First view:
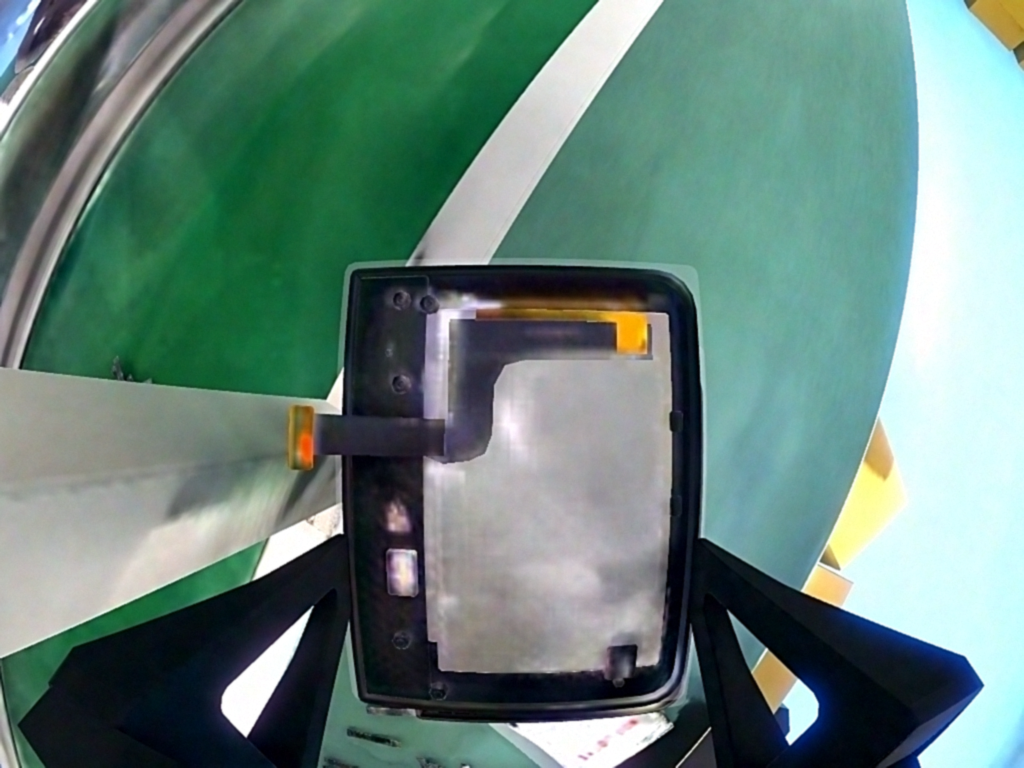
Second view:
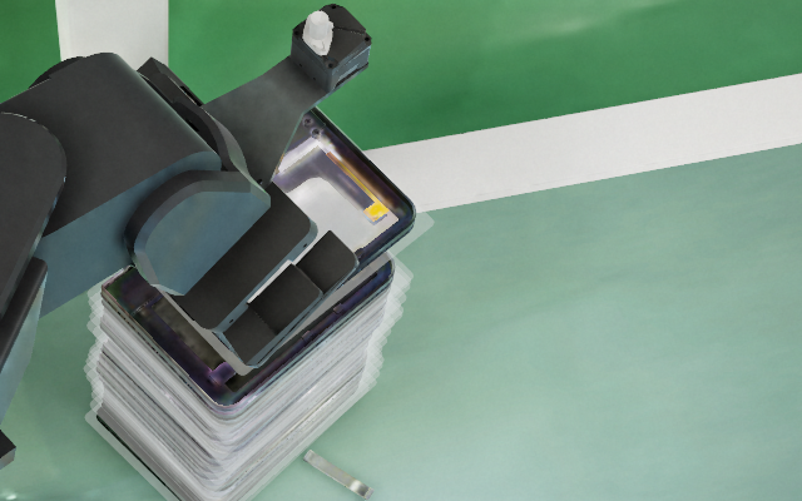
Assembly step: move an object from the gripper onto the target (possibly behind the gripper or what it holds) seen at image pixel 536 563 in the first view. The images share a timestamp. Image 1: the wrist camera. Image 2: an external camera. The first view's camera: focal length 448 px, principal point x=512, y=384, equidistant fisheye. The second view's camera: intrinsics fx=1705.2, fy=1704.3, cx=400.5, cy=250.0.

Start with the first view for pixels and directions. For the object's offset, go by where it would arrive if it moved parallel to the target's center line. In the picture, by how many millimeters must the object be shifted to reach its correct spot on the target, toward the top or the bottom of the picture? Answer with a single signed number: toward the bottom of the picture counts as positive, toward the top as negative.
+21 mm
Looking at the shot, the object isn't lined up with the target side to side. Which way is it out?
Left
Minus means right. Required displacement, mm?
-4 mm
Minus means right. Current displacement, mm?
4 mm
